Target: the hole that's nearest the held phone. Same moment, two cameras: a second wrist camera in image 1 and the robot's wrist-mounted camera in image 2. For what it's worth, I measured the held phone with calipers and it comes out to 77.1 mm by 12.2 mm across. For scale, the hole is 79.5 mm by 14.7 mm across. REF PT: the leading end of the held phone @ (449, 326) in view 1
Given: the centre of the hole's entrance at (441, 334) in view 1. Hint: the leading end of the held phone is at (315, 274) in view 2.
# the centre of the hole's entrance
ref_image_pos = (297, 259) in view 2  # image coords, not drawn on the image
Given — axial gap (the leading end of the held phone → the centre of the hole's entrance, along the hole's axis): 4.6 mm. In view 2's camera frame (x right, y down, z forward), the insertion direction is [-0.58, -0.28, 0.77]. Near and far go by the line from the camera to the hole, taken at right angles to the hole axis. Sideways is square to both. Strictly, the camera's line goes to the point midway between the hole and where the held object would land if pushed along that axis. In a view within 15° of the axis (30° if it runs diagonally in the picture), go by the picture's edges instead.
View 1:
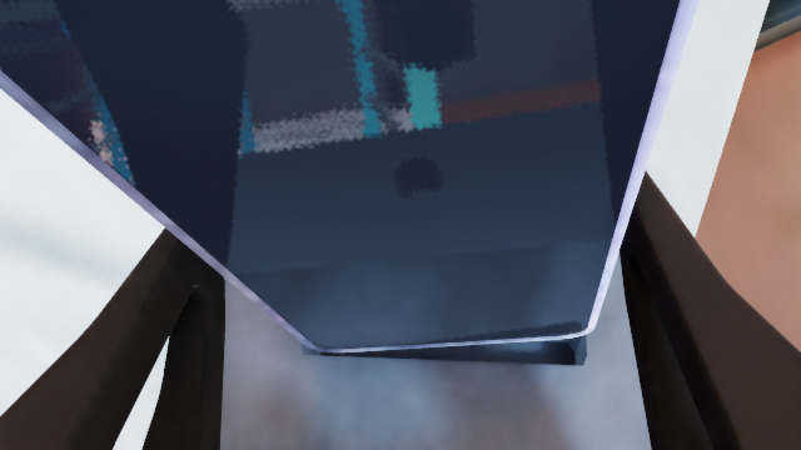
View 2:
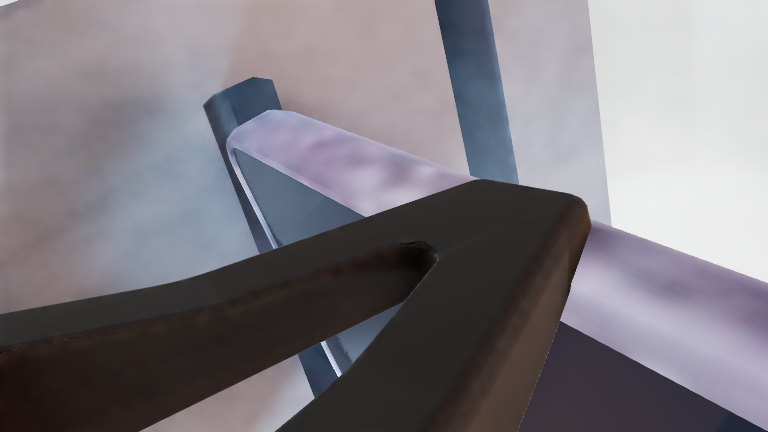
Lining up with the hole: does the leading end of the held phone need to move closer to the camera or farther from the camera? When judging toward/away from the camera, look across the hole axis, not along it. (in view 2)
closer
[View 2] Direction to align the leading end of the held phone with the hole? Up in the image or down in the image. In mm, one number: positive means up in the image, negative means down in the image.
0
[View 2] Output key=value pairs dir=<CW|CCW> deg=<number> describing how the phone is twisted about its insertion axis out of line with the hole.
dir=CCW deg=5
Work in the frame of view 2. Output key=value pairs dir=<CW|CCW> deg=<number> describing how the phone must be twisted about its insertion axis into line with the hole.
dir=CW deg=5
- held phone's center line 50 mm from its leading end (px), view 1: (427, 268)
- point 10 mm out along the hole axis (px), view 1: (439, 323)
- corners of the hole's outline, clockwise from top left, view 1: (305, 305), (585, 314), (587, 365), (299, 354)
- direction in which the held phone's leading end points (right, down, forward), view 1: [0.15, 0.37, 0.92]
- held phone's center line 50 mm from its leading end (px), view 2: (458, 379)
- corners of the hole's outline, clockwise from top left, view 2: (200, 100), (269, 69), (370, 379), (320, 414)
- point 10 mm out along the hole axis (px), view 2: (322, 275)
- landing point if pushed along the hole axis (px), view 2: (304, 266)
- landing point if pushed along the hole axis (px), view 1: (450, 331)
